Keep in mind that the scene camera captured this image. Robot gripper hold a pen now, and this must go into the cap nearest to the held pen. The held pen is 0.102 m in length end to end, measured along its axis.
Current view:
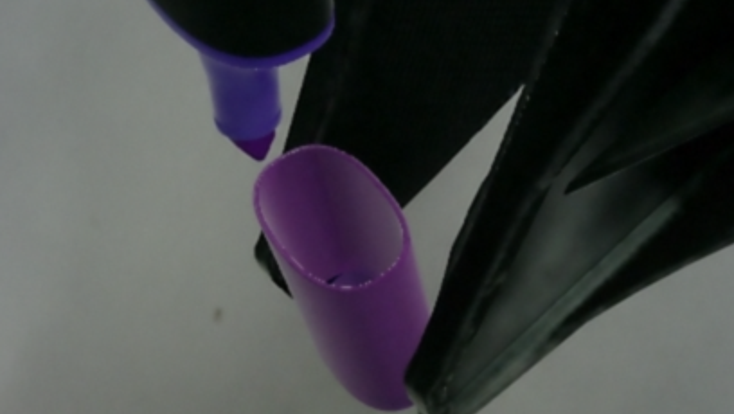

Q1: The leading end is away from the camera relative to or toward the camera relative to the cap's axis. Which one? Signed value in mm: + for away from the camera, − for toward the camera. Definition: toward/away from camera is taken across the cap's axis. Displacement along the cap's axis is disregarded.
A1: -4.3

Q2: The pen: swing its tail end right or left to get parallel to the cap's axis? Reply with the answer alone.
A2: left

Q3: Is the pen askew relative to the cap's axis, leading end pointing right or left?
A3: left
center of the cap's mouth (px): (329, 215)
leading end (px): (253, 157)
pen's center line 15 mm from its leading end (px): (240, 64)
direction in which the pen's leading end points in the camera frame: [0.02, 0.69, 0.72]
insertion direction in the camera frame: [0.18, 0.63, 0.76]
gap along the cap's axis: 19.9 mm
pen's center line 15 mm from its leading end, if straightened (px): (219, 72)
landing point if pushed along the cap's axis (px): (292, 256)
